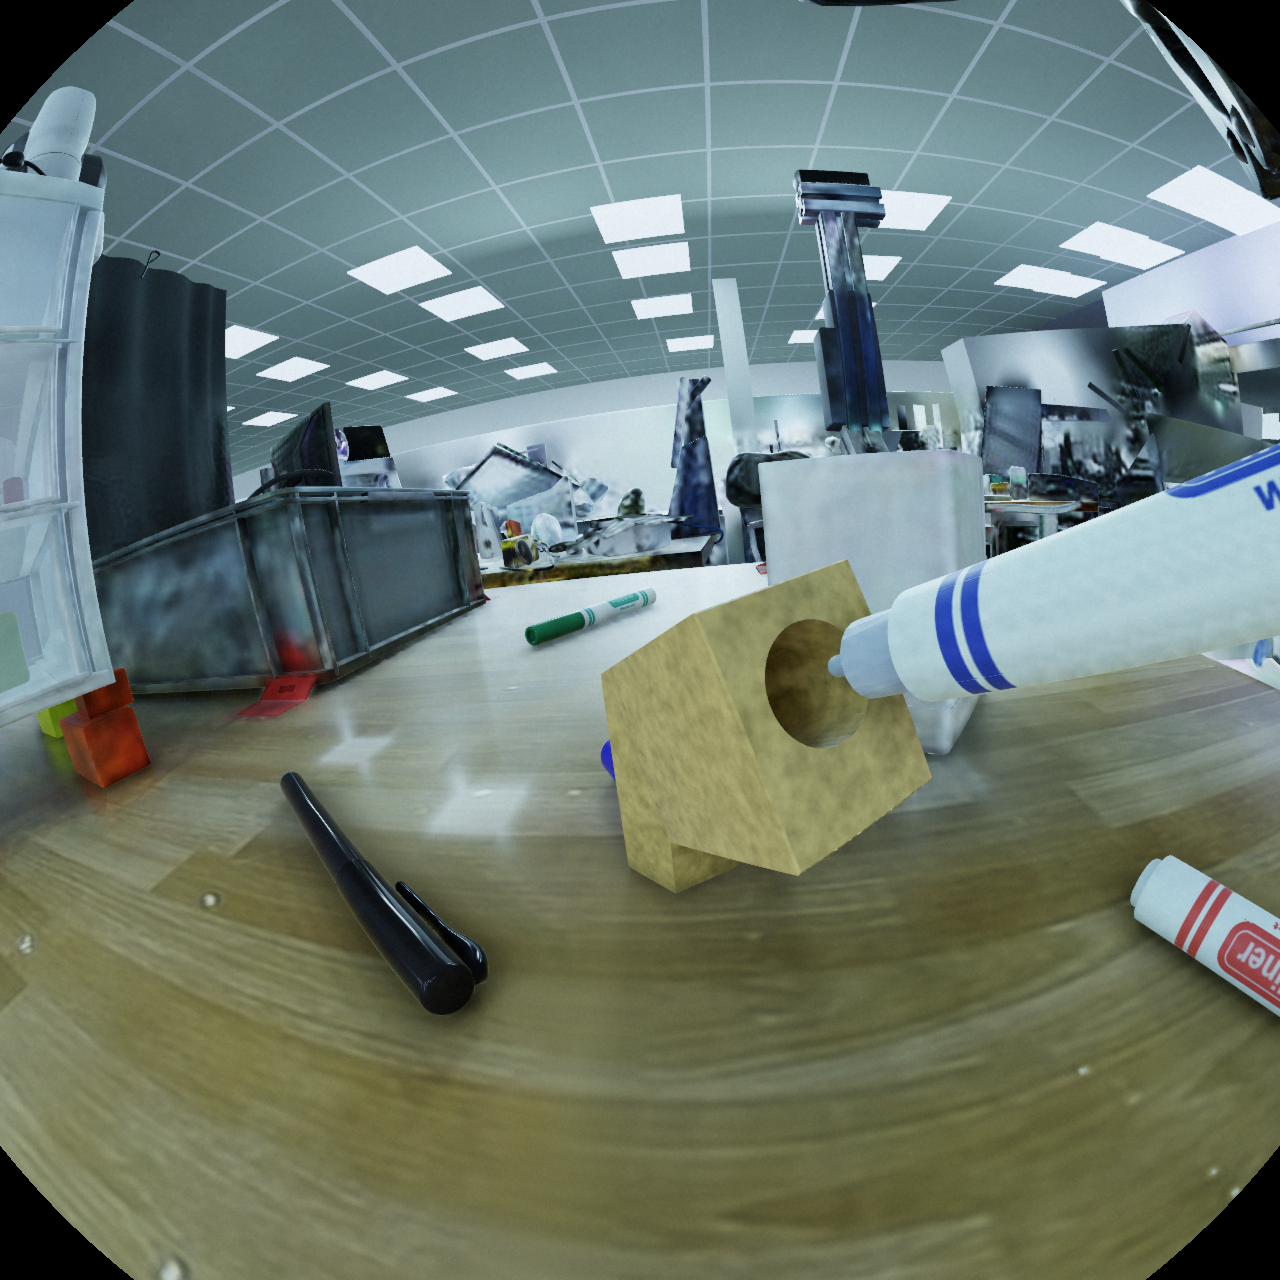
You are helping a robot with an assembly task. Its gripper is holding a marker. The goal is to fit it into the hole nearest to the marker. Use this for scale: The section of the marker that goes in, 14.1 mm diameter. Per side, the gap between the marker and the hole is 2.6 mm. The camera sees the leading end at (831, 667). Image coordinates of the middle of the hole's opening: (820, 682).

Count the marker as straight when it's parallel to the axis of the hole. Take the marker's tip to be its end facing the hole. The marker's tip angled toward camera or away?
toward

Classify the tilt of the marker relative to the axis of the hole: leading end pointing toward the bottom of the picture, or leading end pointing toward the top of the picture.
up

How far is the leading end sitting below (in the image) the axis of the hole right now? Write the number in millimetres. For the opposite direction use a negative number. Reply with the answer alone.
-1.7

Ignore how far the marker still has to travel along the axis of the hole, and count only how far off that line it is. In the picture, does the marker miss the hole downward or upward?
It misses upward in the picture.

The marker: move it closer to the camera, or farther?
Closer

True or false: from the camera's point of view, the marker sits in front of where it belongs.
False
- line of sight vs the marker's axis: 43 degrees
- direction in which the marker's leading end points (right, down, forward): [-0.38, 0.20, 0.91]
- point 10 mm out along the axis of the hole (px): (864, 670)
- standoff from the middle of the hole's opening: 2.1 mm
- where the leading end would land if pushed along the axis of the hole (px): (822, 670)
